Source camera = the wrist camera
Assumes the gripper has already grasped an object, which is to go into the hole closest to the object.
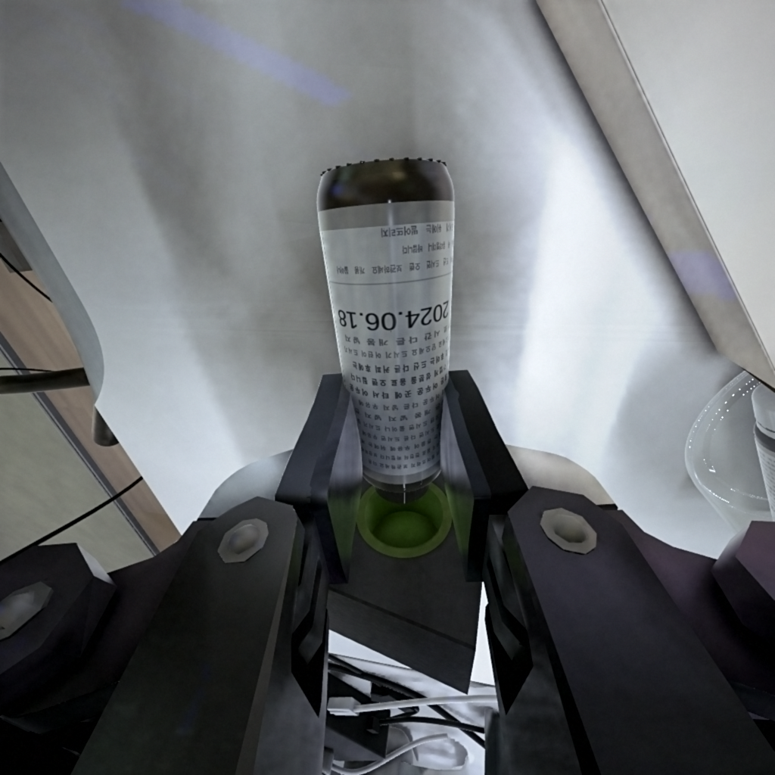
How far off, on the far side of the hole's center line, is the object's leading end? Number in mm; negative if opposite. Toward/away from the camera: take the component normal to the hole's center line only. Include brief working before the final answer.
Leading end at (401, 480), hole at (403, 510)
Gap along the axis ≈ 17.1 mm
Pushed straight in, it lands at (403, 519)
Its miss has a component of 9.0 px to the near side
Scale that way ≈ 2.73 px/mm
Offset = 9.0 / 2.73 = 3.3 mm
Answer: -3.3
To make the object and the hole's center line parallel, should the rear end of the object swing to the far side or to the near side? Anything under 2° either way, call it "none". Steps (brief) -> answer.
If it were straight, the object would be seen about 43° from end-on
It's seen about 44° from end-on
Its rear end leans 44 - 43 = 1° to the far side, so its leading end points to the near side
Answer: none
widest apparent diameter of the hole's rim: 79 px
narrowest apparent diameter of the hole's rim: 67 px
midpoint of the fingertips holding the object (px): (397, 405)
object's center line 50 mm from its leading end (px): (391, 301)
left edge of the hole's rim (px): (364, 512)
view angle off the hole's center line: 38°
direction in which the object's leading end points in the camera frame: [0.07, 0.88, 0.48]
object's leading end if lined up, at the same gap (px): (401, 471)
